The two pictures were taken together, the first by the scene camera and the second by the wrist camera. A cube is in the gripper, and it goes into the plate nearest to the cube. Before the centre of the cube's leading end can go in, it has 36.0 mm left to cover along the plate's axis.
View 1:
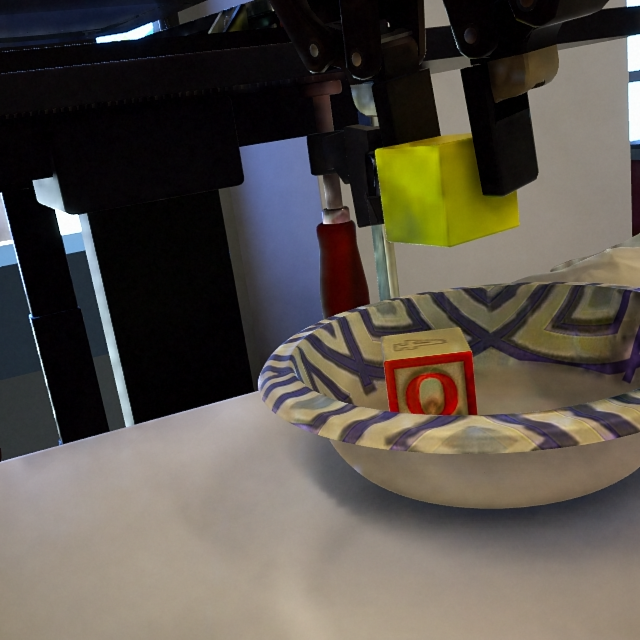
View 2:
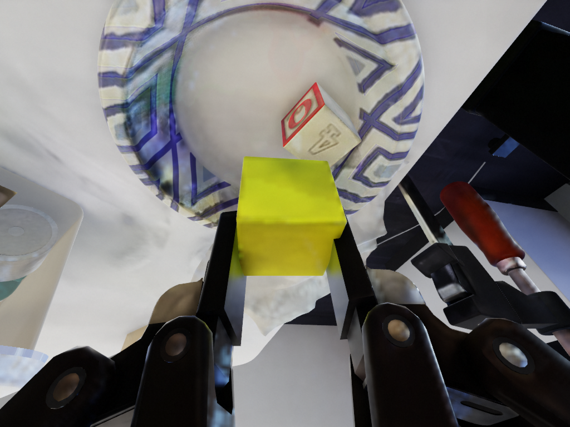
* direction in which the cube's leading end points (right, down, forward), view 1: [0.15, 0.95, 0.26]
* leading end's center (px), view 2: [282, 189]
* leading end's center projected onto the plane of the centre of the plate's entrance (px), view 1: [461, 343]
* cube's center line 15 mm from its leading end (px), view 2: [284, 218]
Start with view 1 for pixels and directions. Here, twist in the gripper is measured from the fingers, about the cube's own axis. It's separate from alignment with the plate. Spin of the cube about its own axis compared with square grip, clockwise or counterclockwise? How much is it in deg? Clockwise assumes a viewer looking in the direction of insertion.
8° clockwise
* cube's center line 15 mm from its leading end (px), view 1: [446, 187]
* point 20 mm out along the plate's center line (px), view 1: [482, 280]
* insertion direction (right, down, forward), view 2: [-0.05, -0.74, 0.67]
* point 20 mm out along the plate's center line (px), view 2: [269, 177]
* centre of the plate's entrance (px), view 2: [269, 152]
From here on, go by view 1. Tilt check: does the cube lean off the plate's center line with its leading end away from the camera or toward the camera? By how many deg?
0°
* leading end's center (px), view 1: [452, 234]
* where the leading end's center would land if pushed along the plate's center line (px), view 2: [279, 141]
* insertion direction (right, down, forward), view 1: [0.13, 0.96, 0.26]
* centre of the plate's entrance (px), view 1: [487, 340]
